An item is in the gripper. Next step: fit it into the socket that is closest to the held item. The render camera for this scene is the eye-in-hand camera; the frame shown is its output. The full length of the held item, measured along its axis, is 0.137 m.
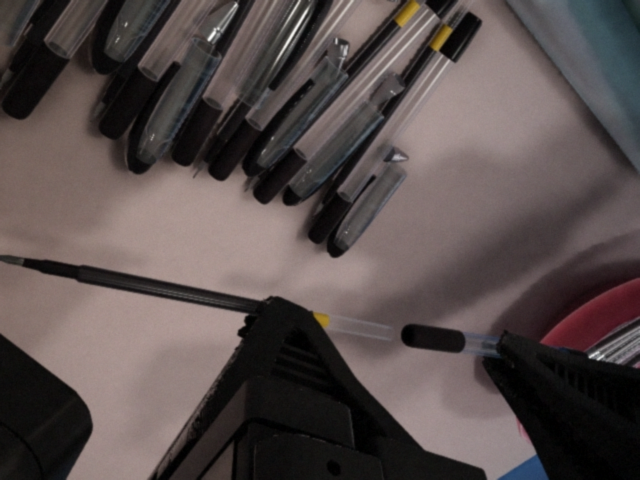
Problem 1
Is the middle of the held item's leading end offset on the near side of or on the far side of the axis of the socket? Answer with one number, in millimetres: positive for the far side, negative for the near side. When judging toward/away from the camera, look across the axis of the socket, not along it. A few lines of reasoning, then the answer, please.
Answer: Leading end at (390, 333), socket at (408, 334)
Gap along the axis ≈ 8.7 mm
Pushed straight in, it lands at (407, 336)
Its miss has a component of 0.5 px to the far side
Scale that way ≈ 1.71 px/mm
Offset = 0.5 / 1.71 = 0.3 mm
Answer: 0.3

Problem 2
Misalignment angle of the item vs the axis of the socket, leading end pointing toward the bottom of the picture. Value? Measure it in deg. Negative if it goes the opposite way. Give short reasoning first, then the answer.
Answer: Leading end at (390, 333)
50 mm back along its center line: (279, 312)
If it were straight, that would be at (275, 314)
The difference has a component of 2.9 px toward the top of the picture
At about 3.02 px/mm, that's 2.9 / 3.02 = 1.0 mm
Its back end leans asin(1.0 / 50) = 1° that way, so its leading end points toward the bottom of the picture
Answer: 1
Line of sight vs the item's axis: 48°
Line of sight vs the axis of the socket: 49°
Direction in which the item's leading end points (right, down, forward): [0.81, 0.24, 0.54]
